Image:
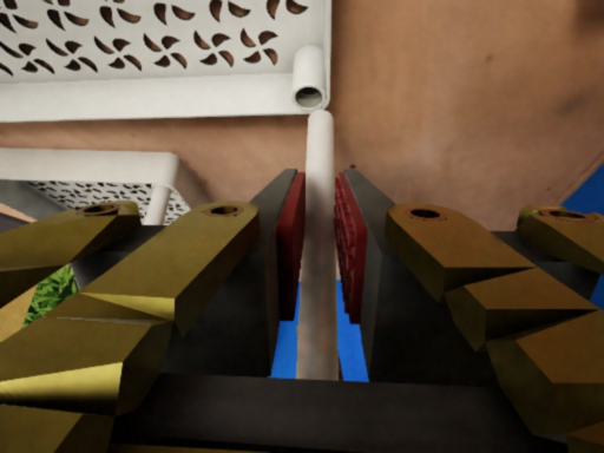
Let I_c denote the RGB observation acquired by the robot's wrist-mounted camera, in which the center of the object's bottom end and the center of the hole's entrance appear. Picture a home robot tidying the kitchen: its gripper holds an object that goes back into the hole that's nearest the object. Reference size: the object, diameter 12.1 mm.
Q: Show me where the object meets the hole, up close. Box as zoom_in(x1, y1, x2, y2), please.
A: zoom_in(250, 60, 380, 190)
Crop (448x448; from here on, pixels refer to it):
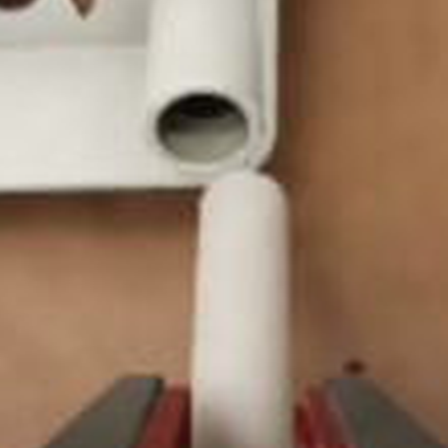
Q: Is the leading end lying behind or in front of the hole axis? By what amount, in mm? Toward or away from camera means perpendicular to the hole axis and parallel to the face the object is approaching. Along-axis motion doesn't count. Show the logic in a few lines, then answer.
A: Leading end at (243, 207), hole at (203, 132)
Gap along the axis ≈ 3.7 mm
Pushed straight in, it lands at (243, 186)
Its miss has a component of 53.5 px away from the viewer
Scale that way ≈ 5.52 px/mm
Offset = 53.5 / 5.52 = 9.7 mm
So: Behind, 9.7 mm
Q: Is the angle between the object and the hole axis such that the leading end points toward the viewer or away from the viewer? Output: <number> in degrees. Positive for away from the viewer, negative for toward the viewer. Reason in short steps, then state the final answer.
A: Leading end at (243, 207)
30 mm back along its center line: (241, 365)
If it were straight, that would be at (241, 388)
The difference has a component of 20.7 px toward the viewer
At about 4.41 px/mm, that's 20.7 / 4.41 = 4.7 mm
Its tail end leans asin(4.7 / 30) = 9° that way, so its leading end points away from the viewer
So: 9
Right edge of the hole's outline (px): (249, 133)
